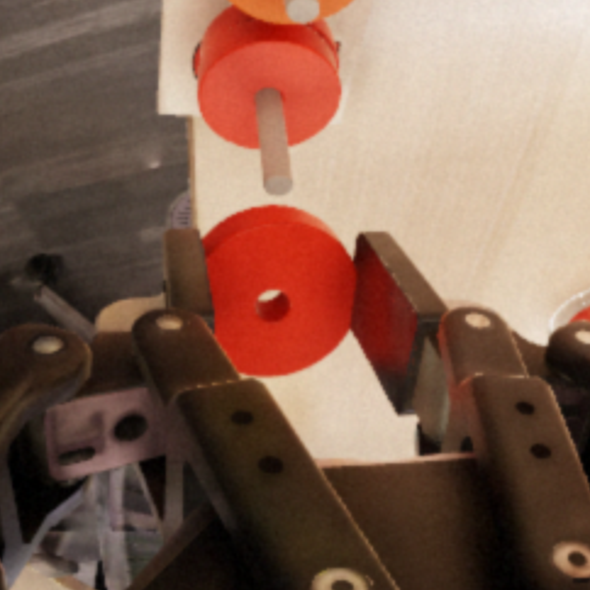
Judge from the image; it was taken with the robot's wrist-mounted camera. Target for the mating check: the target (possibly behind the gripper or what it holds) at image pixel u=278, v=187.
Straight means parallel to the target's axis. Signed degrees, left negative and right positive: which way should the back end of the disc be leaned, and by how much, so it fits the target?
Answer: -8.2°

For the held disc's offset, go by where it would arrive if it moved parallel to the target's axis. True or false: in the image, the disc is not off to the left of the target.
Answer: False

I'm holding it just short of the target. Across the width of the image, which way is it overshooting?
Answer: To the left.

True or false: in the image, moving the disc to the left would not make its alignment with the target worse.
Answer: False

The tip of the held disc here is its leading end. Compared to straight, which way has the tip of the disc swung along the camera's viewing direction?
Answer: Away from the camera

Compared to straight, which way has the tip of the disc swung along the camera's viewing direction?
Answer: Away from the camera

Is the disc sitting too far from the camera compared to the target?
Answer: Yes

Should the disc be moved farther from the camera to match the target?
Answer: No
